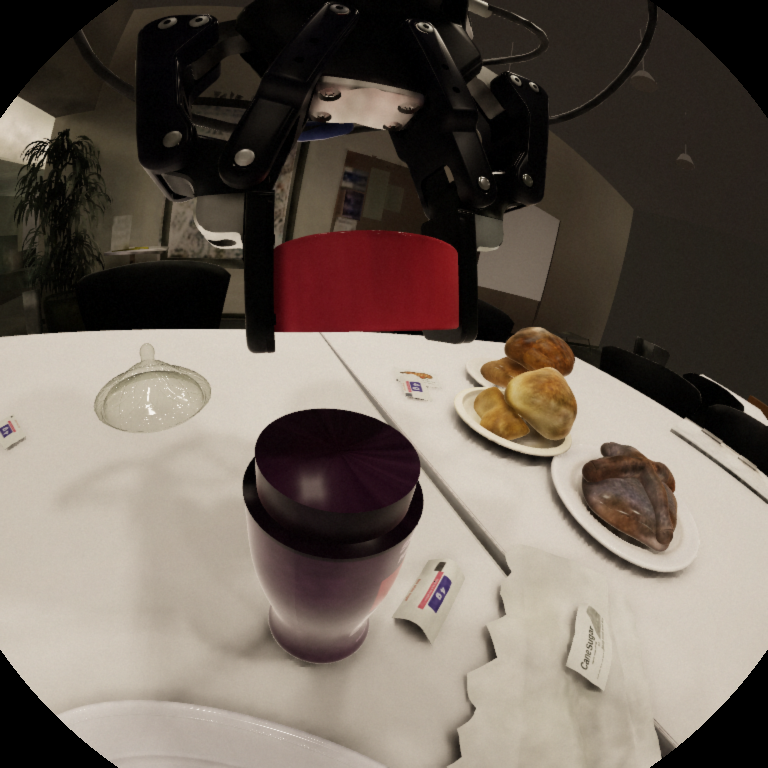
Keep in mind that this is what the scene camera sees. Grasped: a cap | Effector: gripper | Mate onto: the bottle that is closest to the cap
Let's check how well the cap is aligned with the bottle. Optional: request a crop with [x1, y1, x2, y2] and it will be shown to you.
[110, 220, 580, 690]
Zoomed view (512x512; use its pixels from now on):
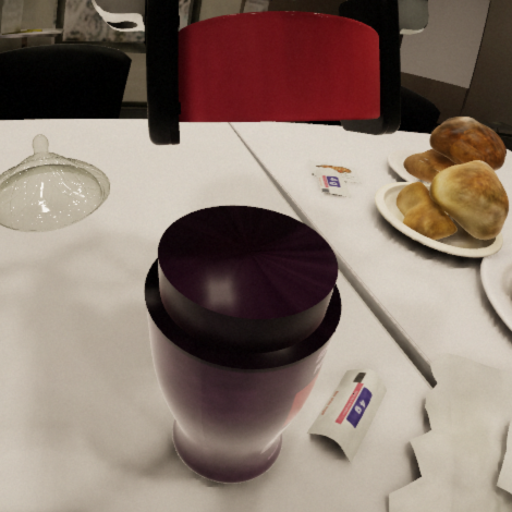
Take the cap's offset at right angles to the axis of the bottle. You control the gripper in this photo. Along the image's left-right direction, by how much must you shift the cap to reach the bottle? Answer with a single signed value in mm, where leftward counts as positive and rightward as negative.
+1.4 mm
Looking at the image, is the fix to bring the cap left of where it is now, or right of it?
The fix is to bring it left.
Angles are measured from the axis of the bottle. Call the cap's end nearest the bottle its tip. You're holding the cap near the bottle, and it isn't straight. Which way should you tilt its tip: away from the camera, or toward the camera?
away
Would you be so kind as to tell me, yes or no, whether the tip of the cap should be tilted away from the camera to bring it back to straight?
Yes
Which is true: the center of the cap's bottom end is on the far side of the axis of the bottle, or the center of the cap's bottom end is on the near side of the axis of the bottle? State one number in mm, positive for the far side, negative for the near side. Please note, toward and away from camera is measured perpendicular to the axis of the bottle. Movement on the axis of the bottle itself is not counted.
17.6
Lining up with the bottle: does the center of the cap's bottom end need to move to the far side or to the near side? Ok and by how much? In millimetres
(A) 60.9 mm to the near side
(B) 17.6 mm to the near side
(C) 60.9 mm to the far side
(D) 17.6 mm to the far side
B
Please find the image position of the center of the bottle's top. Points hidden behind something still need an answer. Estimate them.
[249, 251]
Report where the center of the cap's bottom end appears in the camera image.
[276, 116]
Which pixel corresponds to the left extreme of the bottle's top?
[160, 235]
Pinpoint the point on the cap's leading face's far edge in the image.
[279, 113]
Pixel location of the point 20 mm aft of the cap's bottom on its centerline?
[275, 35]
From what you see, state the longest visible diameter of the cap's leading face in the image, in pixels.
205 px
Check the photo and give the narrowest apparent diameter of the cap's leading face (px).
8 px
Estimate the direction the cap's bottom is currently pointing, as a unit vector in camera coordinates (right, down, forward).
[0.01, 0.98, 0.21]
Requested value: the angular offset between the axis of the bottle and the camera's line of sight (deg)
53.3°
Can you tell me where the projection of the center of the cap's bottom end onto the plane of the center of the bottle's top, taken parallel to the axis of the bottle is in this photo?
[260, 213]
